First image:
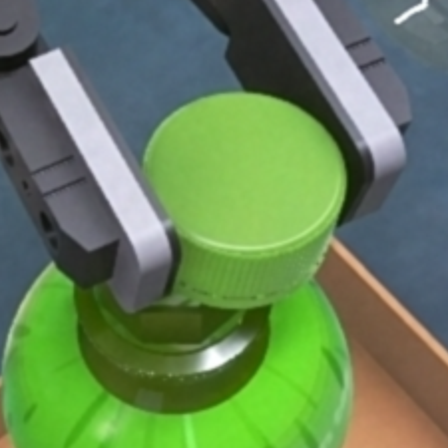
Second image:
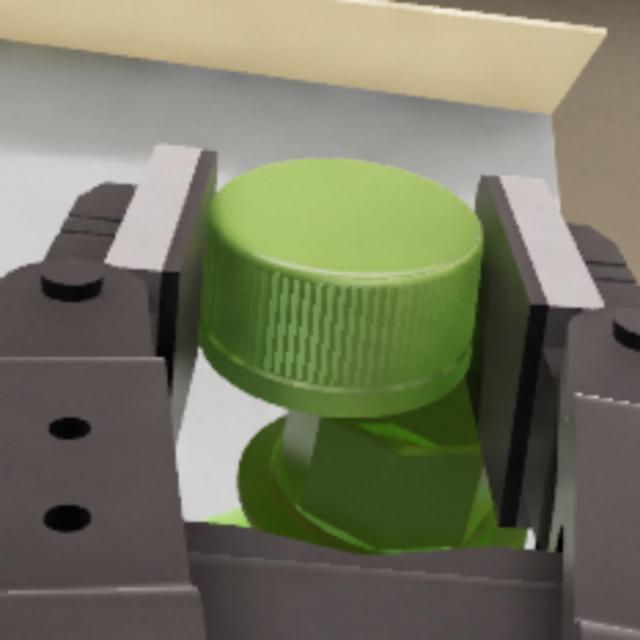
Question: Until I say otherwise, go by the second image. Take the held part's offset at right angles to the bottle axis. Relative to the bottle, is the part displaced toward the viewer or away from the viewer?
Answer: Away from the viewer
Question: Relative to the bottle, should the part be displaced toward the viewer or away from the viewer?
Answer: Toward the viewer
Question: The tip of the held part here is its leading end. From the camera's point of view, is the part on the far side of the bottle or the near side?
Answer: The far side
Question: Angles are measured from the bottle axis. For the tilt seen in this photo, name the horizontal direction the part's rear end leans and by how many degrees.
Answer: Left, 5.7°
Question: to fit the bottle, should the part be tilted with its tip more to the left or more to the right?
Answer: left
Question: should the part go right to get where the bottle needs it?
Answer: yes
